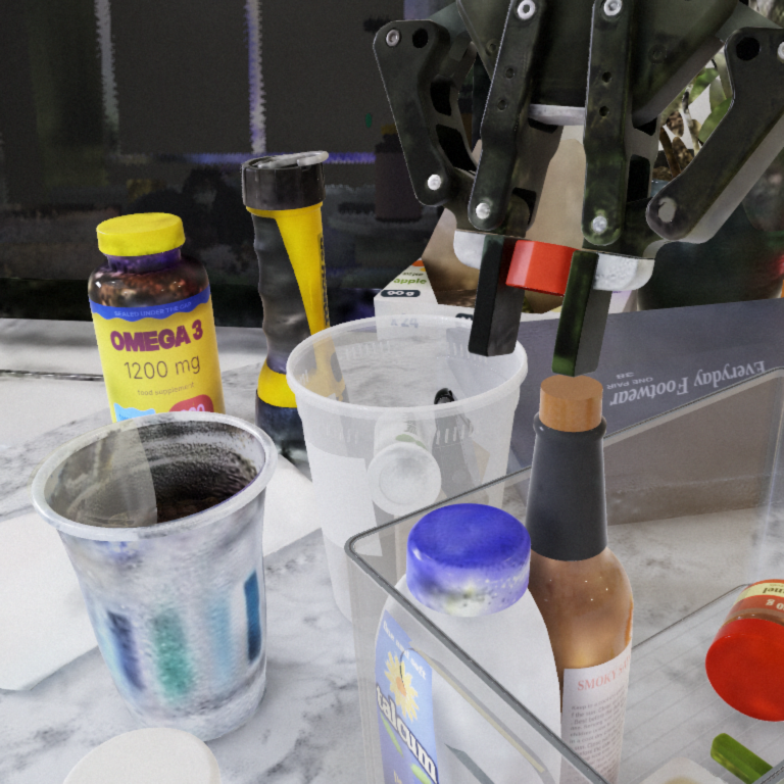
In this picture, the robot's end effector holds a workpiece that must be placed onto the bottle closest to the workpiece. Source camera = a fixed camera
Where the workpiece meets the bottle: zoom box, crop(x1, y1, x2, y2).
crop(390, 190, 640, 440)
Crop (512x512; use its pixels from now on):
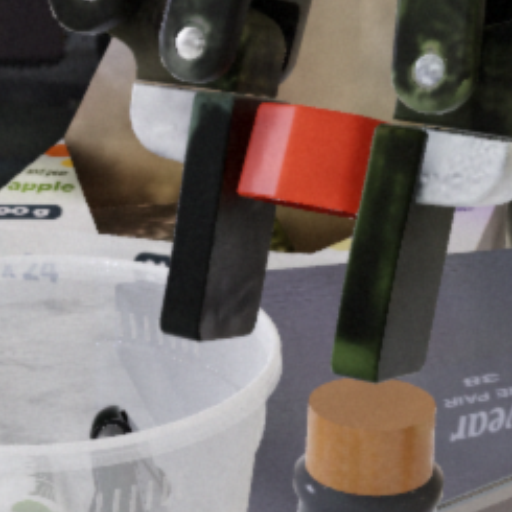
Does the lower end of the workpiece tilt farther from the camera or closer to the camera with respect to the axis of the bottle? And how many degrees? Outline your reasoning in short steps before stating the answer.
If it were straight, the workpiece would be seen about 71° from end-on
It's seen about 92° from end-on
Its top leans 92 - 71 = 21° farther from the camera, so its lower end points closer to the camera
Answer: closer, 21°
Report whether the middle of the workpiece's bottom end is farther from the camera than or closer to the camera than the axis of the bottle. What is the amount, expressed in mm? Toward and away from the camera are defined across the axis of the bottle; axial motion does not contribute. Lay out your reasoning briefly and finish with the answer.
Lower end at (316, 209), bottle at (372, 402)
Gap along the axis ≈ 34.6 mm
Pushed straight on, it lands at (308, 417)
Its miss has a component of 17.4 px closer to the camera
Scale that way ≈ 2.67 px/mm
Offset = 17.4 / 2.67 = 6.5 mm
Answer: closer, 6.5 mm
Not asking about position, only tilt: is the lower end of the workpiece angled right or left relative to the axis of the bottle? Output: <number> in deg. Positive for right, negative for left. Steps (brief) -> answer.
Lower end at (316, 209)
10 mm back along its center line: (329, 143)
If it were straight, that would be at (318, 145)
The difference has a component of 11.0 px right
At about 6.8 px/mm, that's 11.0 / 6.8 = 1.6 mm
Its top leans asin(1.6 / 10) = 9° that way, so its lower end points left
Answer: -9
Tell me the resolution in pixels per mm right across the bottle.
6.3
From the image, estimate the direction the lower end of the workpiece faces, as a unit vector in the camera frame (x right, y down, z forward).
[-0.19, 0.98, 0.10]
